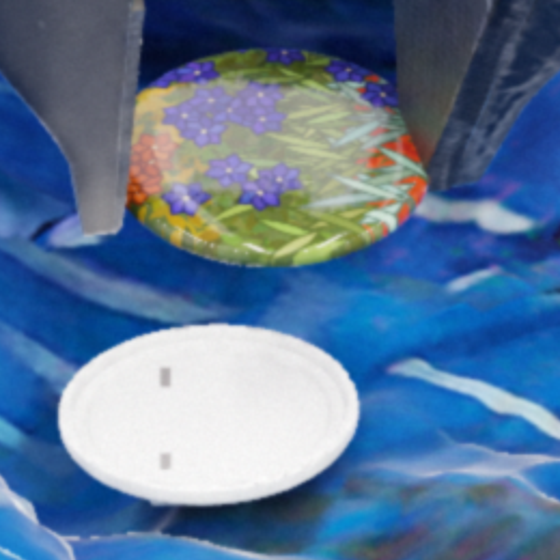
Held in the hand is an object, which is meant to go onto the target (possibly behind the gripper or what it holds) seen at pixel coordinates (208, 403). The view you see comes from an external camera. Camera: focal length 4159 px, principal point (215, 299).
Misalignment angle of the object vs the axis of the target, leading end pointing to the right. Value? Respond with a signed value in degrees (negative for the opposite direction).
-2
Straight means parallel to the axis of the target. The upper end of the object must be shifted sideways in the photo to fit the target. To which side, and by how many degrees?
Left, 2°
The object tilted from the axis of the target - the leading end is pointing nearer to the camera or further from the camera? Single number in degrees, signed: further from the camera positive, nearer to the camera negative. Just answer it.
10
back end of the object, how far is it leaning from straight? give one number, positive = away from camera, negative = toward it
-10°
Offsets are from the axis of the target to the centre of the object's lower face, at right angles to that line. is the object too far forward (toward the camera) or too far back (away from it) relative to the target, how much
too far back, 1.9 mm
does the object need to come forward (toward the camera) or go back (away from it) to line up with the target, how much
forward, 1.9 mm
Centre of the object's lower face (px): (271, 162)
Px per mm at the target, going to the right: 7.2
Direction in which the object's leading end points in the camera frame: [0.00, 0.74, 0.67]
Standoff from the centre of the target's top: 37.0 mm
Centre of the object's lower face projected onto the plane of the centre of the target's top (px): (281, 392)
